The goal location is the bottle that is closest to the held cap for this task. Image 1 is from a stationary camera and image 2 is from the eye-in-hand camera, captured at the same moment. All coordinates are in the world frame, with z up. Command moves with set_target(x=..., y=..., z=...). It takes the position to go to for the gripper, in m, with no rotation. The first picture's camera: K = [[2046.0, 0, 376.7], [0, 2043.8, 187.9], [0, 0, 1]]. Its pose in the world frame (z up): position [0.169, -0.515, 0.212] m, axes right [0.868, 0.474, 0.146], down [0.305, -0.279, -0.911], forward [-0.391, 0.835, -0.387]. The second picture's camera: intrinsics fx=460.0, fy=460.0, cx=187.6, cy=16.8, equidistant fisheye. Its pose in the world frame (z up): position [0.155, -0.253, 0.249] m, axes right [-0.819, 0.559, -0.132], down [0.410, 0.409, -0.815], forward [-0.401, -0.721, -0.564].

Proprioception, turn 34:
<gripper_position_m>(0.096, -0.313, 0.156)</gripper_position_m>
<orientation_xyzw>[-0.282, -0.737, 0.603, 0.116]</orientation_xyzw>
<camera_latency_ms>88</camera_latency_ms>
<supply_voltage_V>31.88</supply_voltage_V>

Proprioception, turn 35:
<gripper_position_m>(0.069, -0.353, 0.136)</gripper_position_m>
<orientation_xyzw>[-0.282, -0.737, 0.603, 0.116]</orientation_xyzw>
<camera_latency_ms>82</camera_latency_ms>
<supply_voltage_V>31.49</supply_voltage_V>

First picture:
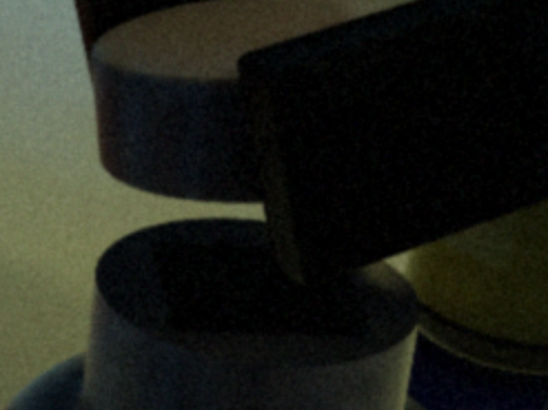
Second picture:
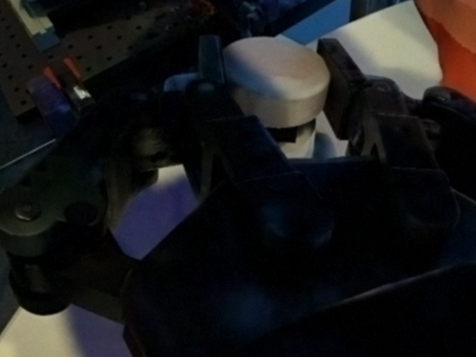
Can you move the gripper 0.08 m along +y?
set_target(x=0.069, y=-0.273, z=0.136)
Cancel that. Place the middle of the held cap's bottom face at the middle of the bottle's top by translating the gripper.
set_target(x=0.068, y=-0.354, z=0.119)
